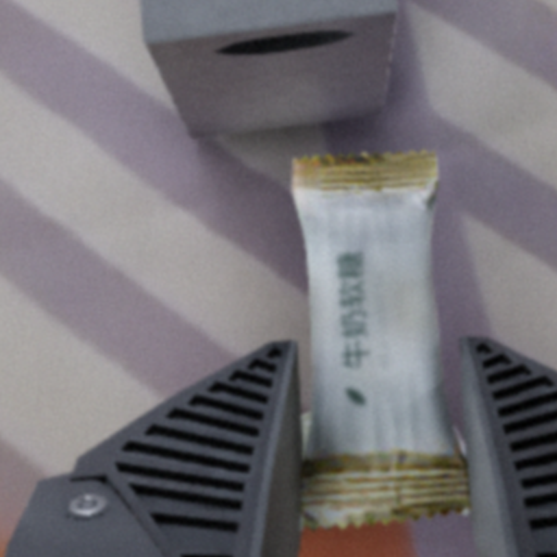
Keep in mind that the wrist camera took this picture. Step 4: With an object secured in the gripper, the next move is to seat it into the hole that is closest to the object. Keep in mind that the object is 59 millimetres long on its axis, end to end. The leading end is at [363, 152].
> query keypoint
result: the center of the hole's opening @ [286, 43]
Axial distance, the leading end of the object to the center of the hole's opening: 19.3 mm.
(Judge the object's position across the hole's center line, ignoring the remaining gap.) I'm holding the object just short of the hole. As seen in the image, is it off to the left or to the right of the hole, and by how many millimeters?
To the right, 10.9 mm

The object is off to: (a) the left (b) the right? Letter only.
b

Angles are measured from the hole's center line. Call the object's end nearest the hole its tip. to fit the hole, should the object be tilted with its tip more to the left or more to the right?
left

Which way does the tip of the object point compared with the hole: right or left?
Right
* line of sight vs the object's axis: 73°
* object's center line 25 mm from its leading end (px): [373, 299]

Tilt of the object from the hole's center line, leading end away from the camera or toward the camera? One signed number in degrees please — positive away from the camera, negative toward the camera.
4
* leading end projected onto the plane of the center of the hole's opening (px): [348, 48]

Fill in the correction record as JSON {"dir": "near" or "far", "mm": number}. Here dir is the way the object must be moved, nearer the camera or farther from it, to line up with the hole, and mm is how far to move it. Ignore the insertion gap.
{"dir": "near", "mm": 7.8}

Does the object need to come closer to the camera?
Yes.
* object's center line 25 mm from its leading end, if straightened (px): [386, 299]
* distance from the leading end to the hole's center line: 13.4 mm
